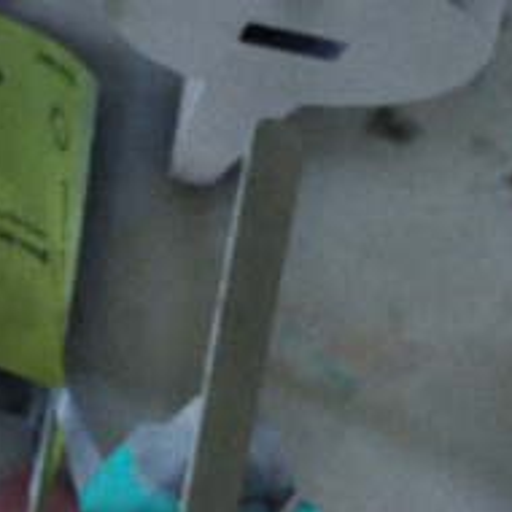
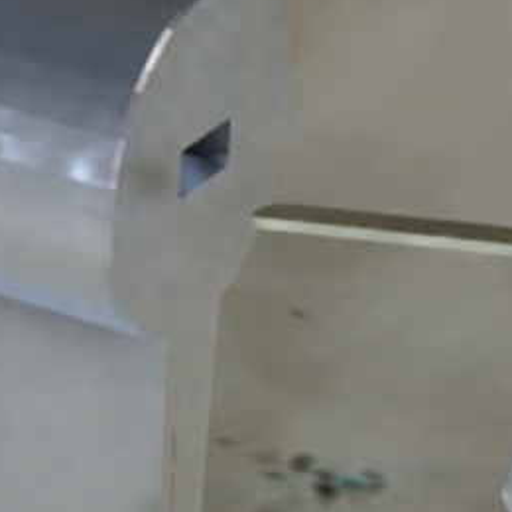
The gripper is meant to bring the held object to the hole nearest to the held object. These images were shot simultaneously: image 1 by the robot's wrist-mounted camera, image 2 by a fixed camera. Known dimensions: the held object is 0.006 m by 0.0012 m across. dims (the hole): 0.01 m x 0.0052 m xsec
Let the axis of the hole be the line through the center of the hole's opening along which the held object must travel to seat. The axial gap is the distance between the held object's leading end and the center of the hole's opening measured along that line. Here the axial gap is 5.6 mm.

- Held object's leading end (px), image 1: (280, 122)
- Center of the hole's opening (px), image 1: (292, 42)
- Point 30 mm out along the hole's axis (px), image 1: (229, 364)
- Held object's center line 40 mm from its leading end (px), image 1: (209, 509)
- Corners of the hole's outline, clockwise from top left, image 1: (247, 21), (350, 44), (334, 61), (236, 40)
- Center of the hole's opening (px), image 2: (204, 158)
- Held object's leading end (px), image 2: (259, 214)
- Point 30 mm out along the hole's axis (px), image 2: (485, 237)
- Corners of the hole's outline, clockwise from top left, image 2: (181, 152), (231, 116), (228, 164), (178, 201)
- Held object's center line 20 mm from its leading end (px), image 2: (442, 234)
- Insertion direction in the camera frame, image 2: [-0.87, -0.26, 0.42]
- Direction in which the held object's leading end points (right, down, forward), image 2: [-0.85, -0.11, 0.51]
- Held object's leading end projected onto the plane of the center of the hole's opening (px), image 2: (208, 200)
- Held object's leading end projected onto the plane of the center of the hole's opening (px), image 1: (292, 61)

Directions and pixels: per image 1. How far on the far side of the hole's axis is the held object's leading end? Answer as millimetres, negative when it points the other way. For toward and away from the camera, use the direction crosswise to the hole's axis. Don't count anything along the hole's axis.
5

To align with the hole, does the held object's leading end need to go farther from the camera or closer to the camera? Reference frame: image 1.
Closer

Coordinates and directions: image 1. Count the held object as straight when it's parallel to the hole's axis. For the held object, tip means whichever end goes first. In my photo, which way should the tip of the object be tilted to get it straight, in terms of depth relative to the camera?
Toward the camera

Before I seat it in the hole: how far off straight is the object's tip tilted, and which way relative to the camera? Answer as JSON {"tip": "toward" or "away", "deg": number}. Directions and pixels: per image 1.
{"tip": "away", "deg": 10}

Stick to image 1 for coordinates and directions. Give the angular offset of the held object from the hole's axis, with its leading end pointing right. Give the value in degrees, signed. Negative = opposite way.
-1

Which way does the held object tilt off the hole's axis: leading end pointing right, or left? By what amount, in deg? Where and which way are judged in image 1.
Left, 1°

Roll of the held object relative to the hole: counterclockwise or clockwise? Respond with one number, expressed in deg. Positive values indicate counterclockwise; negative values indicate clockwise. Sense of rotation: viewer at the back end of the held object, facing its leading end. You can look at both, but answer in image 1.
-8

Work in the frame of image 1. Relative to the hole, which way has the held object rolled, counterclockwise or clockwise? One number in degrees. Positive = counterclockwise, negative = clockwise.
-8

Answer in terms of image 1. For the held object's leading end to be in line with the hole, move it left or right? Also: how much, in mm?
0 mm
